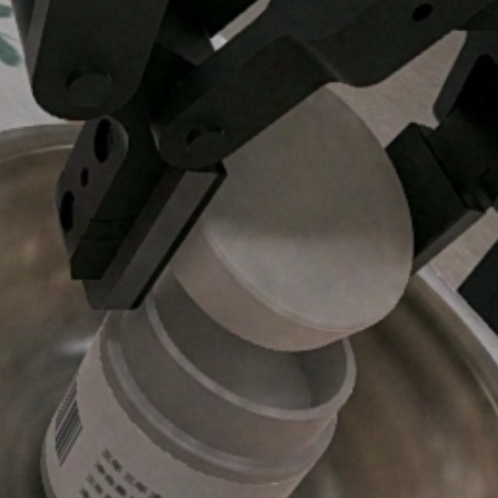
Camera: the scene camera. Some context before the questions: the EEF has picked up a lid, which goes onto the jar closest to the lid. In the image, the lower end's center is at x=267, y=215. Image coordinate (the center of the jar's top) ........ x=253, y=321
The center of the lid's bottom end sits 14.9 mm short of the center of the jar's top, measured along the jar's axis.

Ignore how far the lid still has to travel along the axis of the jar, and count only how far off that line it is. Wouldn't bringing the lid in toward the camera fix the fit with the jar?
Yes
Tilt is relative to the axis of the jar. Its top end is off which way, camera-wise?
Toward the camera.
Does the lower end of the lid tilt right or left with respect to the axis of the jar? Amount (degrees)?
Left, 18.3°
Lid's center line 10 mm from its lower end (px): x=301, y=192
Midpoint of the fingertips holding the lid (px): x=232, y=263
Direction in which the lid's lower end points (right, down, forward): [-0.57, 0.41, 0.71]
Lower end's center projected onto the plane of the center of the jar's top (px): x=231, y=273
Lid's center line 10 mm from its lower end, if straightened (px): x=292, y=172
